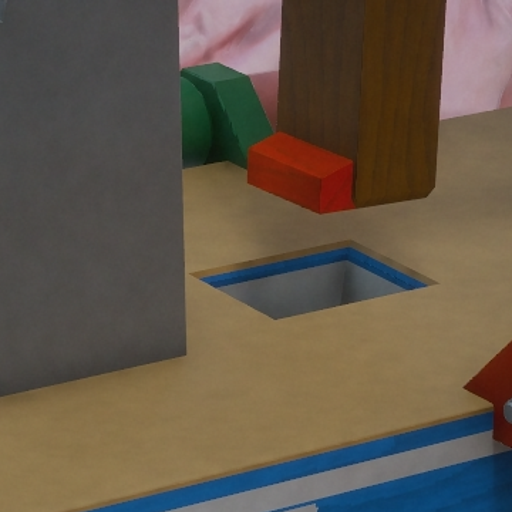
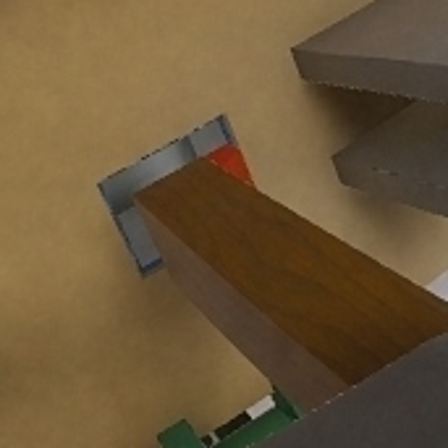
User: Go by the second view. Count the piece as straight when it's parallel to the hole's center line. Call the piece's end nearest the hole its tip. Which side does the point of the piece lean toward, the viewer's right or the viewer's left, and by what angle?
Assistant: The viewer's right, 2°
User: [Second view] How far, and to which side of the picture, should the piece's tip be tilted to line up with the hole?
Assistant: 2° to the left
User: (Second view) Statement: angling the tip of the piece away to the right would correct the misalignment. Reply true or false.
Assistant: false
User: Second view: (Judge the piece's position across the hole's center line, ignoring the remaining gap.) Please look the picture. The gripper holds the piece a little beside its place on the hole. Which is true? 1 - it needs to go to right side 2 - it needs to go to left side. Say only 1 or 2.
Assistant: 1
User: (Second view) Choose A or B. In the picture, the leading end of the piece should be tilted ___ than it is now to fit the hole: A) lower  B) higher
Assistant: A
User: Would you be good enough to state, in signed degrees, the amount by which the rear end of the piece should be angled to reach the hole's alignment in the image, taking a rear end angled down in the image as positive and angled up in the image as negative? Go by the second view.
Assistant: -3°
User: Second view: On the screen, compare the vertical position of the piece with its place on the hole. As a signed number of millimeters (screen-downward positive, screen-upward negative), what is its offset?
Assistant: -1.1 mm
